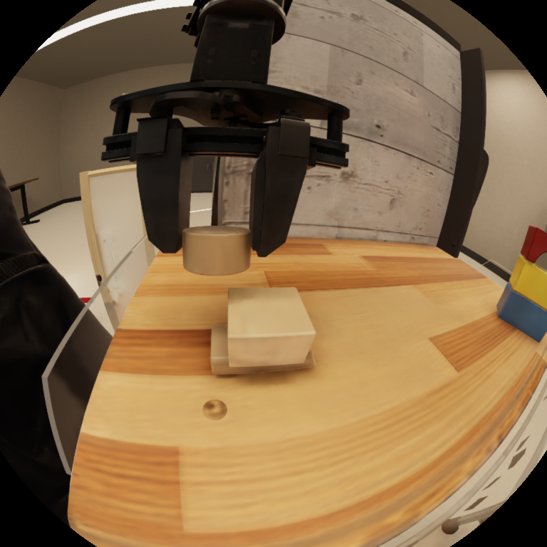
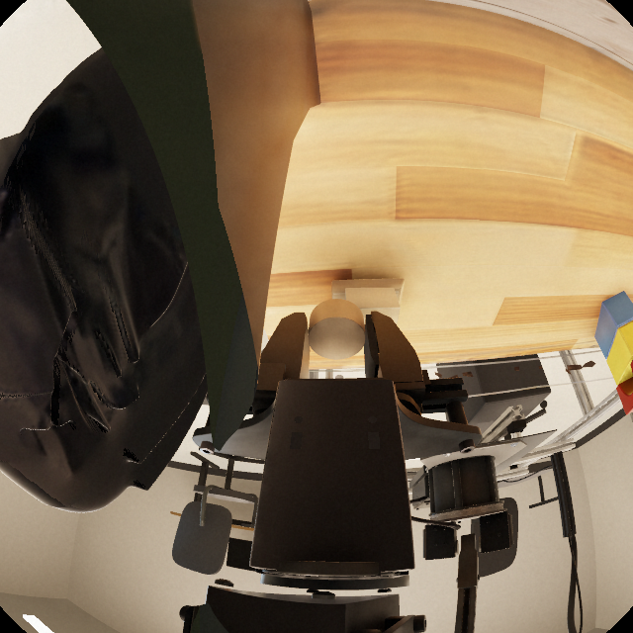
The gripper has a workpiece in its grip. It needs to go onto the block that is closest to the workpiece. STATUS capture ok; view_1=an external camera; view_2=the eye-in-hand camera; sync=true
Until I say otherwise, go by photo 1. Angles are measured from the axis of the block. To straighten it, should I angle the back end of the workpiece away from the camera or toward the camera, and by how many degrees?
Toward the camera, 10 degrees
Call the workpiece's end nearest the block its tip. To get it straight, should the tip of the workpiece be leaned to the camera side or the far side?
Lean it 10° to the far side.
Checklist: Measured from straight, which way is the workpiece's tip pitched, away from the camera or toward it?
The tip is pitched 10° toward the camera.
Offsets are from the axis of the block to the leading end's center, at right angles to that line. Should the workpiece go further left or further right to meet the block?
right
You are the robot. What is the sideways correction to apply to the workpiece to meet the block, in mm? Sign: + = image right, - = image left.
+19.9 mm
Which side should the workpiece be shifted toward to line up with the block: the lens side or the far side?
the lens side
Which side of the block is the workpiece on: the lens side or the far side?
the far side
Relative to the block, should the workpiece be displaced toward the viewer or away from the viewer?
Toward the viewer
